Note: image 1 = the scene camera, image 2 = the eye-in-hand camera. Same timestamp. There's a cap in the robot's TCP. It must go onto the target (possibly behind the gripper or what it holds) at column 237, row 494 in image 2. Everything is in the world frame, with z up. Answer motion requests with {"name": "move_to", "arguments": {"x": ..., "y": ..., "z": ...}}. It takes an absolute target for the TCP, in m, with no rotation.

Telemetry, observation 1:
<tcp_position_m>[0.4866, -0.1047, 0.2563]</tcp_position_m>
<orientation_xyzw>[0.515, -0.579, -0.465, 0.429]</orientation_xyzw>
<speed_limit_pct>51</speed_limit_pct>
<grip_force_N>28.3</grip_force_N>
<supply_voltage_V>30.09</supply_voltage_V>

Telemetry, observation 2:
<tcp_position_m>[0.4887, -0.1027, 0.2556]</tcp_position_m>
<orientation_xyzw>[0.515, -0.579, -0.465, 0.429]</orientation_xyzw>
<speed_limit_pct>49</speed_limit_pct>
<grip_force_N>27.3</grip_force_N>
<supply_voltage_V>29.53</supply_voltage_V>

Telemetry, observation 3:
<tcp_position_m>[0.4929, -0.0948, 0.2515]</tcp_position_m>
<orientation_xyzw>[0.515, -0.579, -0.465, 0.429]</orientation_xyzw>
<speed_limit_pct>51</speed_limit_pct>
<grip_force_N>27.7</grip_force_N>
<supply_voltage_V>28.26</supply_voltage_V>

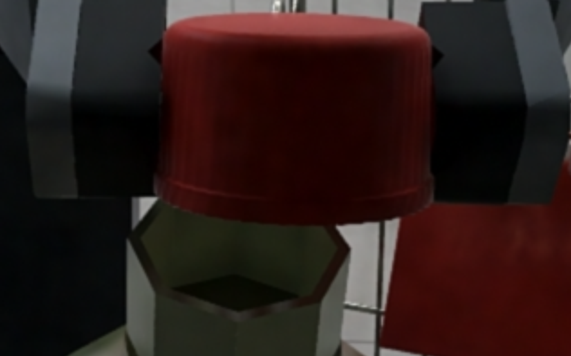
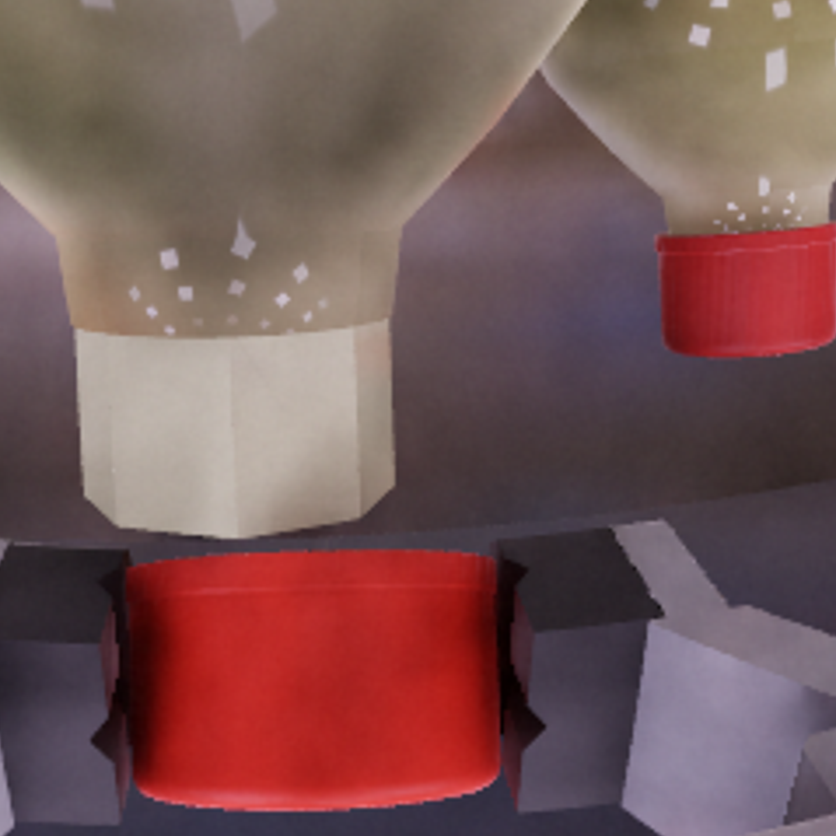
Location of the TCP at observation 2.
[0.4887, -0.1027, 0.2556]

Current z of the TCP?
0.2515

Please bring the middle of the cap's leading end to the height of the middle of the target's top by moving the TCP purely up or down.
{"name": "move_to", "arguments": {"x": 0.4929, "y": -0.0948, "z": 0.2442}}
